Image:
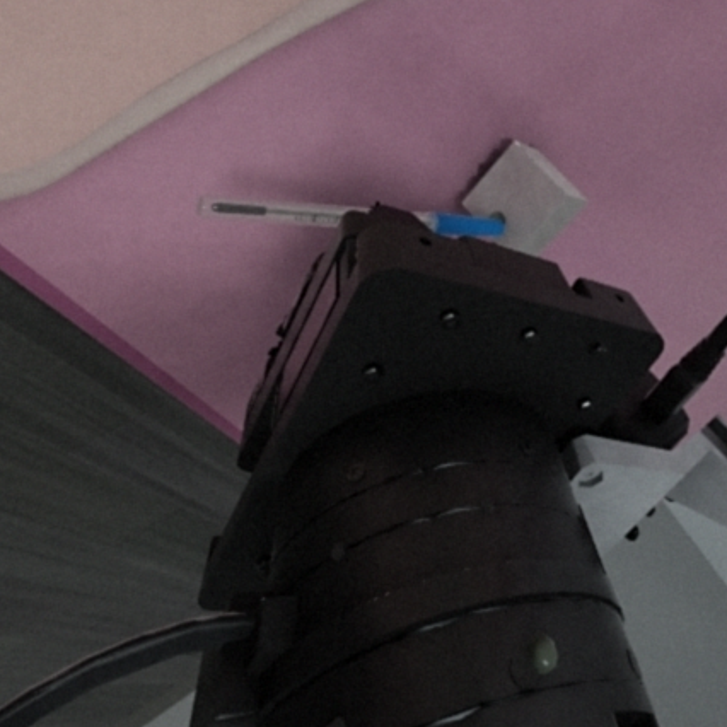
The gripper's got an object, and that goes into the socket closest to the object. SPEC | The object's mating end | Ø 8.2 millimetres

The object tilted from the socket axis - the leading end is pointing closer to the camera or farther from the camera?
Closer

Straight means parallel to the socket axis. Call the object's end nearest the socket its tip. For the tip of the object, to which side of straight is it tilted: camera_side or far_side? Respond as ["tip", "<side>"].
["tip", "camera_side"]

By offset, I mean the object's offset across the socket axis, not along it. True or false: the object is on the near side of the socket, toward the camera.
True
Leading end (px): [499, 228]
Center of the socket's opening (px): [496, 220]
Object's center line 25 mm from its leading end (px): [460, 225]
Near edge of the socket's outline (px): [505, 221]
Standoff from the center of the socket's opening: 2 mm
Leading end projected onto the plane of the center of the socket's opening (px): [501, 228]
